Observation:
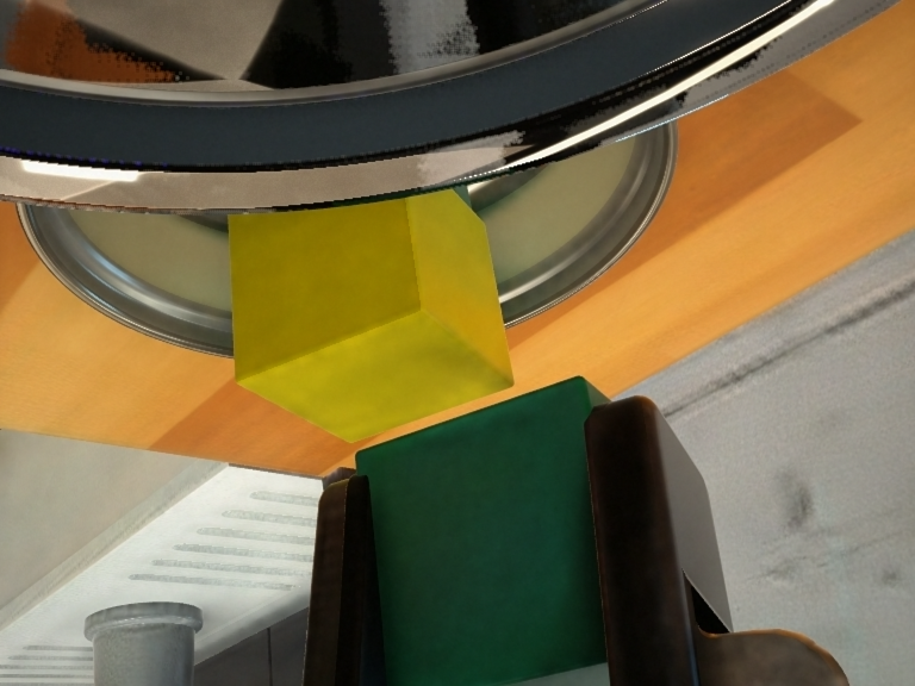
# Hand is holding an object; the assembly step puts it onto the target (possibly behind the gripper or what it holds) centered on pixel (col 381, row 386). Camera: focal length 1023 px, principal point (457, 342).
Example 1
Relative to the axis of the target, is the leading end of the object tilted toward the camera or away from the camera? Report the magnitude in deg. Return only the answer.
1° toward
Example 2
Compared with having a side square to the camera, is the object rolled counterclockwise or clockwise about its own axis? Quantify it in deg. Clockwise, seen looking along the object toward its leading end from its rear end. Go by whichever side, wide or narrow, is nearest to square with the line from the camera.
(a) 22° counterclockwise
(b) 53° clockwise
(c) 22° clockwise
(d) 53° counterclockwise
a
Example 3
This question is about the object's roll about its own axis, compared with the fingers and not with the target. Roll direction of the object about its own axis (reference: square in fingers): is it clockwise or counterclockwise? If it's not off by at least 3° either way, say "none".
none
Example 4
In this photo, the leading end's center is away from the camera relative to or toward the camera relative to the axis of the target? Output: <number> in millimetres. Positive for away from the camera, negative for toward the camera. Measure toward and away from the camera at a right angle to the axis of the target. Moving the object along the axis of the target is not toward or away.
-12.0
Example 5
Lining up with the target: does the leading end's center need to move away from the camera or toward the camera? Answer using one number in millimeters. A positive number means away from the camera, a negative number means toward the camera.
+12.0
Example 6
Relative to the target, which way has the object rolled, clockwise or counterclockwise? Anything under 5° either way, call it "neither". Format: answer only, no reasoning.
neither
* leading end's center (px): (516, 446)
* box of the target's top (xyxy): [231, 310, 518, 446]
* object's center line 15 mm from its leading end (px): (538, 566)
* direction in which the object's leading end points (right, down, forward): [-0.14, -0.88, 0.45]
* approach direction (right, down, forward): [-0.14, -0.87, 0.47]
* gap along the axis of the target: 16.7 mm
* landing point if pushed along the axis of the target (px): (494, 328)
